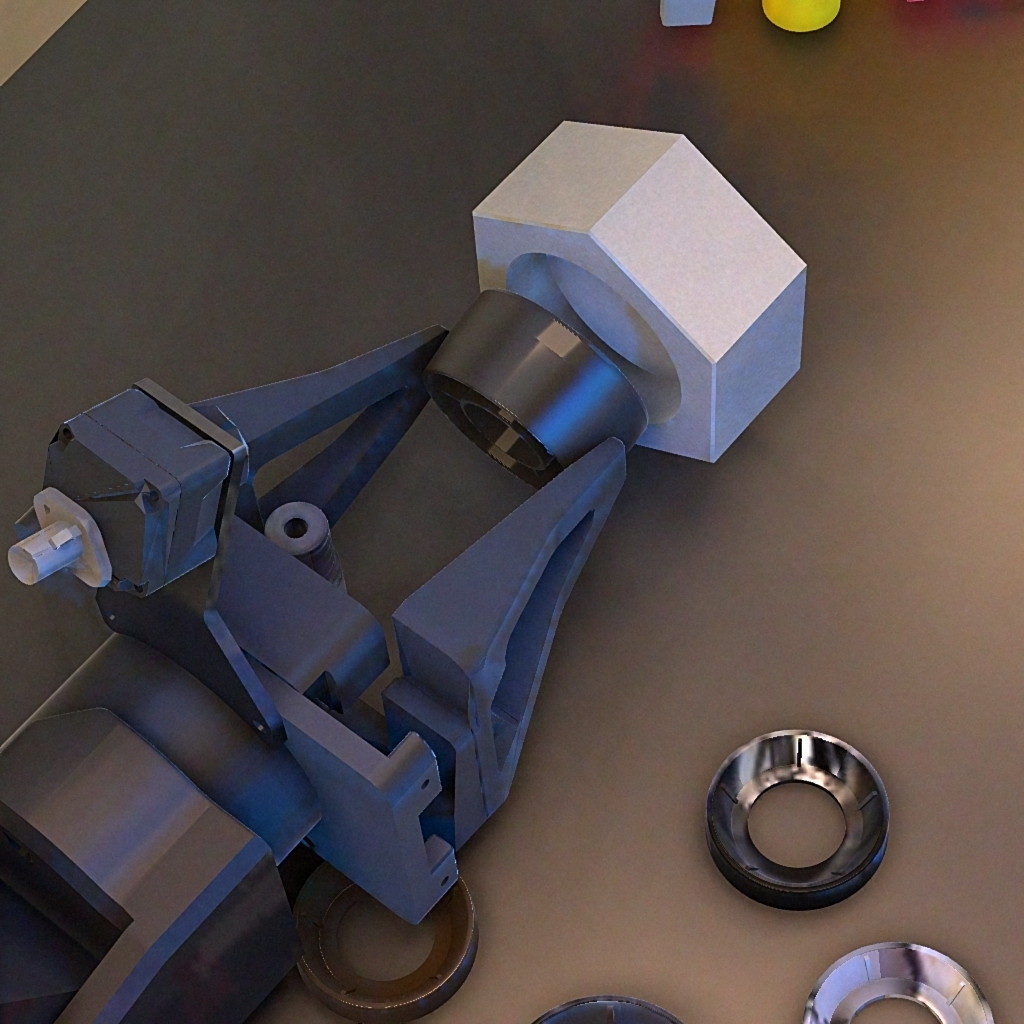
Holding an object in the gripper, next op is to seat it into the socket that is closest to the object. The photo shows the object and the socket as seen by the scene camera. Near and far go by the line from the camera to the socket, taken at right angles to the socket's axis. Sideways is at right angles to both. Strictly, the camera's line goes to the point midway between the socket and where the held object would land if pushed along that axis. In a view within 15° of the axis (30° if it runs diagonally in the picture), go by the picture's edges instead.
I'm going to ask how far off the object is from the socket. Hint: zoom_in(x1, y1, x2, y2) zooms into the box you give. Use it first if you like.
zoom_in(340, 180, 730, 570)
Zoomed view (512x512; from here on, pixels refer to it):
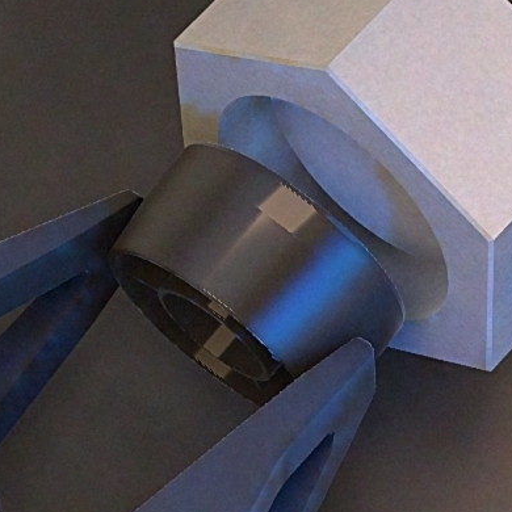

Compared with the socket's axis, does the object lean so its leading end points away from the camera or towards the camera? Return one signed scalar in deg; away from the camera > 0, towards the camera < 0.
-10

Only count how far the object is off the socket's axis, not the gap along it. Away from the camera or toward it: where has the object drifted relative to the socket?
Away from it

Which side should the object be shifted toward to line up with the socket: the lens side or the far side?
the lens side

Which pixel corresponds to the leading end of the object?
(296, 234)

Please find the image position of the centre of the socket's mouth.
(331, 209)

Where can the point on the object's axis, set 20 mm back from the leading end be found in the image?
(222, 324)

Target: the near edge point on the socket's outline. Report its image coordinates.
(378, 160)

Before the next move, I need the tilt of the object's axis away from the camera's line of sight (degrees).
74°

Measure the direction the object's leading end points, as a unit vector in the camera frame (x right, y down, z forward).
[0.62, -0.76, 0.21]

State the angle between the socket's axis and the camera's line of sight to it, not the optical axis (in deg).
64°

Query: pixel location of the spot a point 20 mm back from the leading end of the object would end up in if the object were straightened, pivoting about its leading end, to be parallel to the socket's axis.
(220, 313)

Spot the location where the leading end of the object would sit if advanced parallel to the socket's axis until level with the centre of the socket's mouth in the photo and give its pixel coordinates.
(315, 214)
